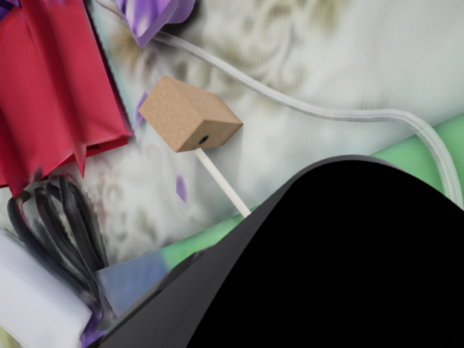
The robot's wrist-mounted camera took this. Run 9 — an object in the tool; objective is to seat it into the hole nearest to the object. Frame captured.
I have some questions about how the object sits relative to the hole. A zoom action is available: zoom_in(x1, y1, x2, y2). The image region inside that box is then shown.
zoom_in(160, 110, 260, 210)
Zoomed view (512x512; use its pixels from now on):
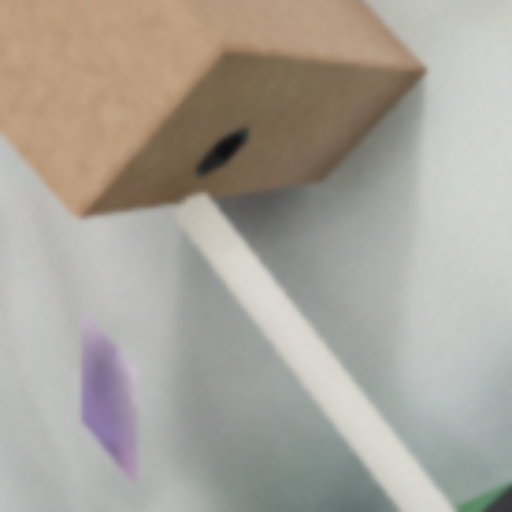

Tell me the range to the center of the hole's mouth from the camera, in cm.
11.9 cm

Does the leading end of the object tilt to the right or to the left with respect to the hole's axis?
right

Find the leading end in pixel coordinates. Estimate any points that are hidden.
x=190, y=205

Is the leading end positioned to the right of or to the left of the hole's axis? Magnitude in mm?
5.8 mm left

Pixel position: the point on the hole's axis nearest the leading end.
x=234, y=165

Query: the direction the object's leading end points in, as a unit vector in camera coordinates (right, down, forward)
[-0.60, -0.76, 0.25]

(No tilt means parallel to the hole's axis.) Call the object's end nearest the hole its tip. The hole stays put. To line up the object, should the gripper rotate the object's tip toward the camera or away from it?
Rotate the tip 9° toward the camera.

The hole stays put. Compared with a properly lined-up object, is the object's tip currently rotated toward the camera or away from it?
The tip is rotated 9° away from the camera.

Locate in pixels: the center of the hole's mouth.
x=222, y=152

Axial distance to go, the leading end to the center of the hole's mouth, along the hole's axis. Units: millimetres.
1.7 mm

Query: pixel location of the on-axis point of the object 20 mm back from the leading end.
x=312, y=362

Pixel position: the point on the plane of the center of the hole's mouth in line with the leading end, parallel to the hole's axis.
x=178, y=192

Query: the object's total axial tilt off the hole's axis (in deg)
9
